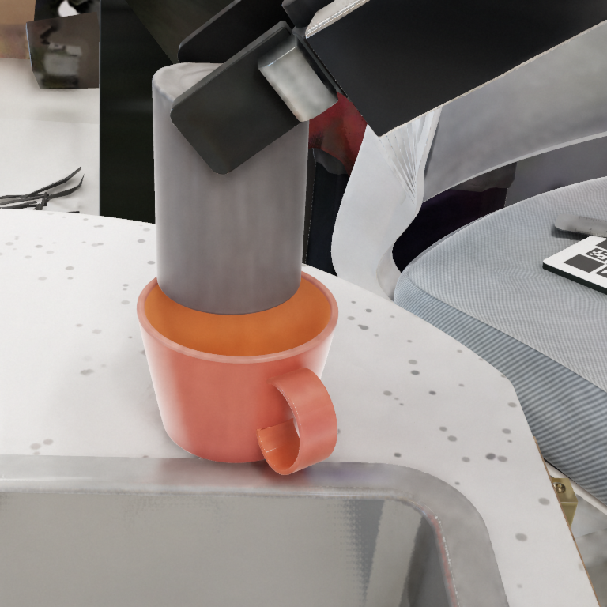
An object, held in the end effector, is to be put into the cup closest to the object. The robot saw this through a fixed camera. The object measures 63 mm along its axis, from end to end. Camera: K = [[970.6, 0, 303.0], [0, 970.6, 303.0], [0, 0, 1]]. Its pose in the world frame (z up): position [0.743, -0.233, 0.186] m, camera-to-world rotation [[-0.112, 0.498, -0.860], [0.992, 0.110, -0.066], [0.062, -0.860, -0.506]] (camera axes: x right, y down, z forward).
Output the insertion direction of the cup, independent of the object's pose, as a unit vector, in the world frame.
[0.00, 0.00, -1.00]

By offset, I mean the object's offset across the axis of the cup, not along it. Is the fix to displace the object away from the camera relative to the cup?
No

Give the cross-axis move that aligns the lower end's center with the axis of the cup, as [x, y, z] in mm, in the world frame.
[13.1, 5.1, 0.0]

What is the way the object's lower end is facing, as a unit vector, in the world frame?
[-0.01, 0.01, -1.00]

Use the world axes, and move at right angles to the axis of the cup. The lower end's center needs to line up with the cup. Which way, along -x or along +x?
+x

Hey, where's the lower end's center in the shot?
[229, 278]

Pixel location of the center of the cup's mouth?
[238, 303]

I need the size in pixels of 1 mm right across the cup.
3.5

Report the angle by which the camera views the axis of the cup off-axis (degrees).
59.4°

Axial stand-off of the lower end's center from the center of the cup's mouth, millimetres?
0.5 mm

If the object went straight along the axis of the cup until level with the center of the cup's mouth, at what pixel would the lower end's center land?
[229, 280]

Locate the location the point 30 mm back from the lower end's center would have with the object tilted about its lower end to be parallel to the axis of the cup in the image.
[231, 187]
